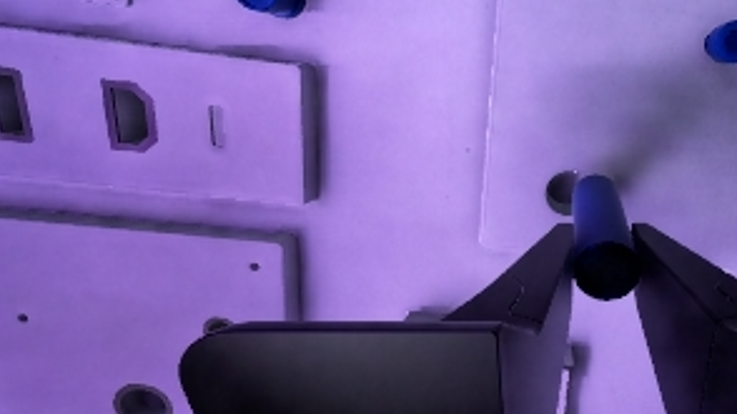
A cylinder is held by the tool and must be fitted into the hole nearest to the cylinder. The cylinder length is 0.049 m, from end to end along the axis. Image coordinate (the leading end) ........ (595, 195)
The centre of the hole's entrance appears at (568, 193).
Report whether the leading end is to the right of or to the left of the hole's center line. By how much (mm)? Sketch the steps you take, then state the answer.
Leading end at (595, 195), hole at (568, 193)
Gap along the axis ≈ 8.7 mm
Pushed straight in, it lands at (592, 188)
Its miss has a component of 24.5 px right
Scale that way ≈ 2.74 px/mm
Offset = 24.5 / 2.74 = 8.9 mm
Answer: Right, 8.9 mm
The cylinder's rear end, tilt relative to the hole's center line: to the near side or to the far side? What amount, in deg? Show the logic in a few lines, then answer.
If it were straight, the cylinder would be seen about 17° from end-on
It's seen about 21° from end-on
Its rear end leans 21 - 17 = 4° to the far side, so its leading end points to the near side
Answer: Far side, 4 degrees
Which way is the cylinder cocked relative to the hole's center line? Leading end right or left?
Right
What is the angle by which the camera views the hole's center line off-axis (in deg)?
16 degrees
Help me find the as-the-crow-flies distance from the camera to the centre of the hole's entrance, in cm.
14.9 cm
